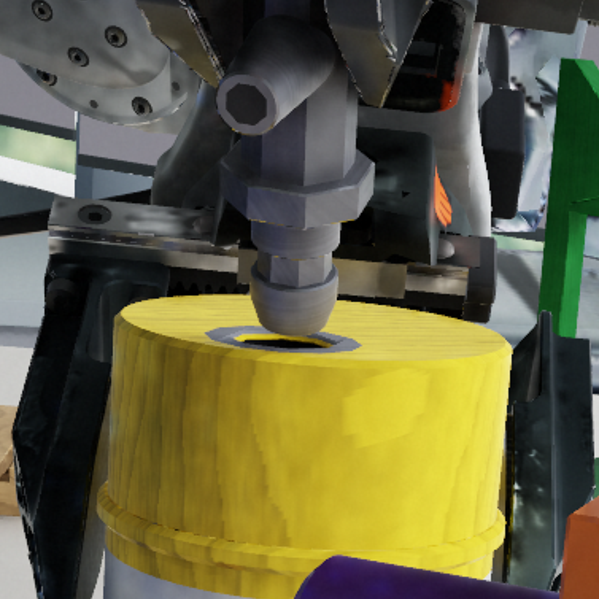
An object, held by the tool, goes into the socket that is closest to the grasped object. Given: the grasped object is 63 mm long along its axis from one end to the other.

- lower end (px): (292, 321)
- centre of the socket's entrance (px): (283, 339)
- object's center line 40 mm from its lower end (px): (301, 45)
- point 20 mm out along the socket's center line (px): (291, 199)
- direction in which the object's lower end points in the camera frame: [-0.08, 0.80, 0.59]
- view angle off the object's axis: 61.1°
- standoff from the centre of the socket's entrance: 4.0 mm
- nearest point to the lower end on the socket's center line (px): (285, 311)
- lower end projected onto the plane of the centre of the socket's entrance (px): (291, 349)
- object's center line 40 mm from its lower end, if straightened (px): (309, 24)
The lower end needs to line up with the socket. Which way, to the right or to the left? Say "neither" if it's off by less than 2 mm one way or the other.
neither
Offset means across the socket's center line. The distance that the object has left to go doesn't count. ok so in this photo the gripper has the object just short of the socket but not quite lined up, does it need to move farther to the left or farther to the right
farther to the left
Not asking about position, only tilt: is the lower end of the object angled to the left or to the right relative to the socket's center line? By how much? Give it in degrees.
right, 1.2°
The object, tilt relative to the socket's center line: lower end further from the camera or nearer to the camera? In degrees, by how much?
further, 20.5°
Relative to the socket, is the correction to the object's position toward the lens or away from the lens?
Away from the lens
